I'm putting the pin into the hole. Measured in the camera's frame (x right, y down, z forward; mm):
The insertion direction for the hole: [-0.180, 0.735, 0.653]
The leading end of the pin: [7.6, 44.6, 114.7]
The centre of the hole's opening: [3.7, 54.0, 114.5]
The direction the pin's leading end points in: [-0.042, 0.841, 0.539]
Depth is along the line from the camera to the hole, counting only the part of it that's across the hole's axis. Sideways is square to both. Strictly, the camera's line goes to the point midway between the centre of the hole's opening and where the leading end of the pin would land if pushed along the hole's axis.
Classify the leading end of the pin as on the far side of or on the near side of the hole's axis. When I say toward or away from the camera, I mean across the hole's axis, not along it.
Far side

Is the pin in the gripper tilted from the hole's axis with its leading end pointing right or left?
Right

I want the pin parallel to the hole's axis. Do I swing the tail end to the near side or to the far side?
Near side
